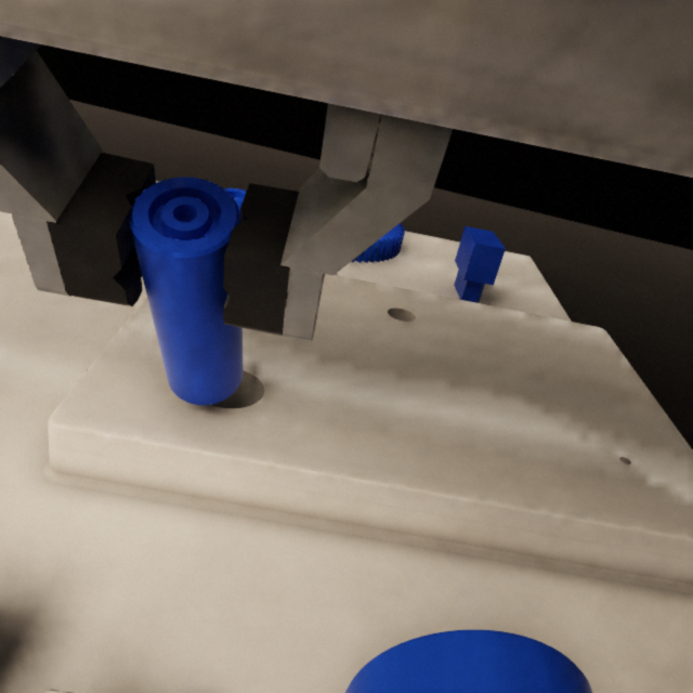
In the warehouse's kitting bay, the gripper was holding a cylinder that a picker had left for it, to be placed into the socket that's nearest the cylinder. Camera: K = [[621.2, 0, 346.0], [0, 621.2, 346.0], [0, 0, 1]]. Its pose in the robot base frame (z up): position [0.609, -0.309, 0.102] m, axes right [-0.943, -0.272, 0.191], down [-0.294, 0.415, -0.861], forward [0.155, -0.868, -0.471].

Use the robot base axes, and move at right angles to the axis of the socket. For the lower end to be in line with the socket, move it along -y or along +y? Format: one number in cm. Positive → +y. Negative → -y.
-0.8

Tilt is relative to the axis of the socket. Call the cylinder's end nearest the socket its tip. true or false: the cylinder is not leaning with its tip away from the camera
false

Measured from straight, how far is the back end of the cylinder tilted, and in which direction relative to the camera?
29.2°, toward the camera
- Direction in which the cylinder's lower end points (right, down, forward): [-0.13, 0.52, 0.85]

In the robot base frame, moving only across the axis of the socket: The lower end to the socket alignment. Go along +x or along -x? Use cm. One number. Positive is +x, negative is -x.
-0.2

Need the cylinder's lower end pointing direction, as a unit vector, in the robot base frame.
[0.10, -0.48, -0.87]
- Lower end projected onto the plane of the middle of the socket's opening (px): (202, 399)

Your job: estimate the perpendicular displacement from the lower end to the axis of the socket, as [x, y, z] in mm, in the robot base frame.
[-2.4, -7.7, 0.0]

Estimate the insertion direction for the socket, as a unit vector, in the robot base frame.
[0.00, 0.00, -1.00]
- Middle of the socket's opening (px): (227, 386)
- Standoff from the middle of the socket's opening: 0.7 cm

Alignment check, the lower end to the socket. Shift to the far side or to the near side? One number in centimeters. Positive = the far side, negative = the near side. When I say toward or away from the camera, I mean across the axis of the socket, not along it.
0.6
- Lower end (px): (205, 372)
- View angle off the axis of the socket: 56.5°
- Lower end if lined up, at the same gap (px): (231, 360)

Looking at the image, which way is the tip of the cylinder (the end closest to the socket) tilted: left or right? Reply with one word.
right
